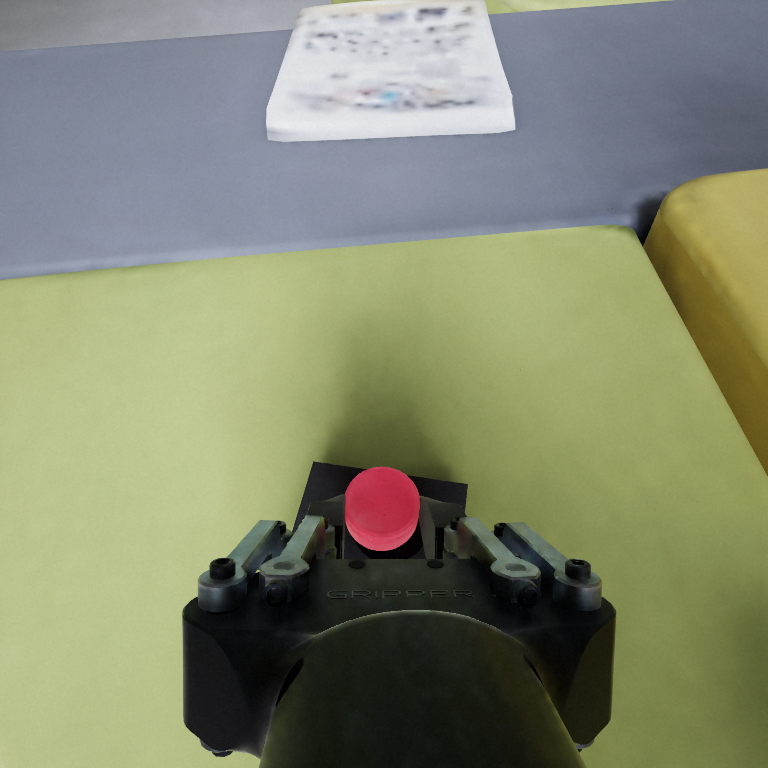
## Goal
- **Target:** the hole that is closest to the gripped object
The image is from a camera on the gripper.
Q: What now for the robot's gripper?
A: Swing the gripped object's rear end 4° left, pivoting on its leading end. Move the gripped object 3.6 mm right. Then push it straight in.

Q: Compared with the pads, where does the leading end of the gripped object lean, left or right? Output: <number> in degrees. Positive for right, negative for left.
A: 1

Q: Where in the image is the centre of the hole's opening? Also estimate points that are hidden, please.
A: (390, 524)

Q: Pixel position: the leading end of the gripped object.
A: (381, 517)

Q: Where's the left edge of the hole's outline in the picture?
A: (351, 528)

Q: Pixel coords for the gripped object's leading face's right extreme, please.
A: (416, 514)

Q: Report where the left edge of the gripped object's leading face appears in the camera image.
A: (346, 520)

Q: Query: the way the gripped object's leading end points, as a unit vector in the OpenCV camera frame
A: [-0.02, 0.60, 0.80]

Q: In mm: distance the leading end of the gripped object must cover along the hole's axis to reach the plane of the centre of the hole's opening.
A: 6.6 mm

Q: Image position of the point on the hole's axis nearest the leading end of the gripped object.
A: (389, 518)

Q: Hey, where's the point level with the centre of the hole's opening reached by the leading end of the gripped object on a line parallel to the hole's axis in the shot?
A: (382, 523)

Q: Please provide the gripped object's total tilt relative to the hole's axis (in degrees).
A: 4
